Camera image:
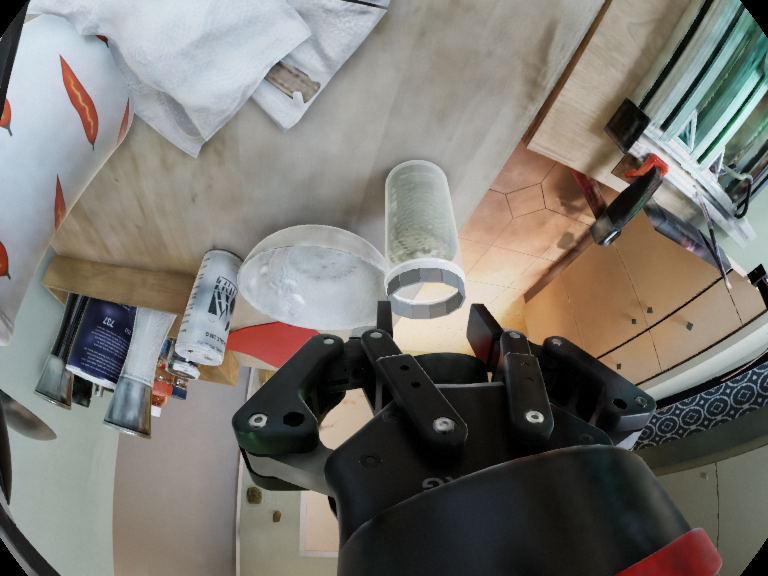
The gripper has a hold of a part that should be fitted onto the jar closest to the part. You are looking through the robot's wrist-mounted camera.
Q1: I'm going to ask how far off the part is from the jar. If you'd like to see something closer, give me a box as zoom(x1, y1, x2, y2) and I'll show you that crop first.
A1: zoom(310, 250, 530, 470)
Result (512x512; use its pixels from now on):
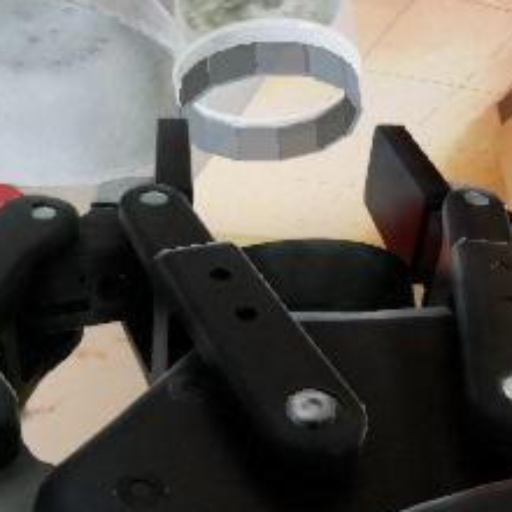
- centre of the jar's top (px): [270, 121]
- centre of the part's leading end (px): [291, 293]
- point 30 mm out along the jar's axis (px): [277, 239]
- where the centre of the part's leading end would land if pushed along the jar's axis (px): [279, 111]
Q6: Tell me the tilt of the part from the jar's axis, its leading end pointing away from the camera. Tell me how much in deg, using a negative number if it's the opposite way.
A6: 7
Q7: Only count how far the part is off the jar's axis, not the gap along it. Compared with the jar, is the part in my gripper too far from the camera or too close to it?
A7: It's too close to the camera.
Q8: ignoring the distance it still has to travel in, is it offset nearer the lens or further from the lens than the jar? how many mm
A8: nearer the lens, 4.6 mm
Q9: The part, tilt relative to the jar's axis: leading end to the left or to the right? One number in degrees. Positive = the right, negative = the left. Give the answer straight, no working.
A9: -1
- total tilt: 7 degrees
